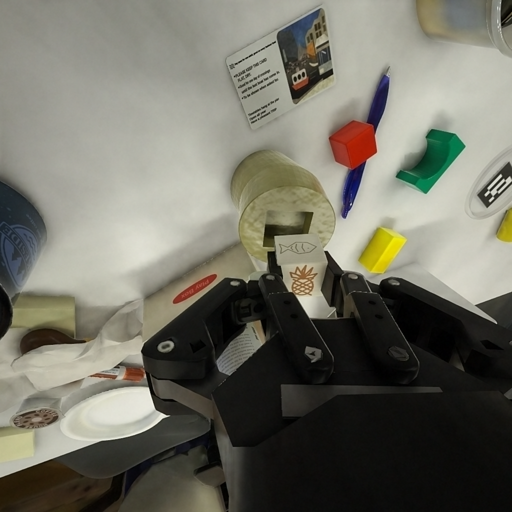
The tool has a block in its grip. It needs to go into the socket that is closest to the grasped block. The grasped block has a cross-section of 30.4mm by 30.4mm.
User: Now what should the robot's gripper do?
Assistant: Tilt the block's back end 3 degrees to the far side, pivoting on its leading end. Twist it 8 degrees clockwise, as seen from its back end. Shift the block 2.7 mm left and 3.4 mm to the near side. Then push it straight in.
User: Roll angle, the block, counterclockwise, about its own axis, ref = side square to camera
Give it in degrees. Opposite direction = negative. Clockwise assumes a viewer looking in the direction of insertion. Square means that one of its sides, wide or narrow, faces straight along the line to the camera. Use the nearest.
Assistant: -11
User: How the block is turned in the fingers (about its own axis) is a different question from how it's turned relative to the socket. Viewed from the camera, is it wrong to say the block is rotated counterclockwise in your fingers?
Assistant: No
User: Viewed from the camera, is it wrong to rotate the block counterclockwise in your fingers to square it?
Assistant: Yes
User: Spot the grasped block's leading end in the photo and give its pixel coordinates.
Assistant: (295, 251)
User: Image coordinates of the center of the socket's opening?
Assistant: (286, 230)
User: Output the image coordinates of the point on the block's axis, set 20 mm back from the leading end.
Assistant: (299, 269)
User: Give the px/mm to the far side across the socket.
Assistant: 1.0
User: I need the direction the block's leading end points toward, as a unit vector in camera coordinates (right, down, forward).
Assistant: [-0.01, -0.62, 0.78]
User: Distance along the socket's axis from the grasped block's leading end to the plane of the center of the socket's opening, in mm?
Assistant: 22.7 mm
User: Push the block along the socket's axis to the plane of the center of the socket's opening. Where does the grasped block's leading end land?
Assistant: (290, 233)
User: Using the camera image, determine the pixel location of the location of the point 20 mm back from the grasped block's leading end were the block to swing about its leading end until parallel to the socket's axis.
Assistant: (299, 271)
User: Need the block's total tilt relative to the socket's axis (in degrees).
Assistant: 3 degrees
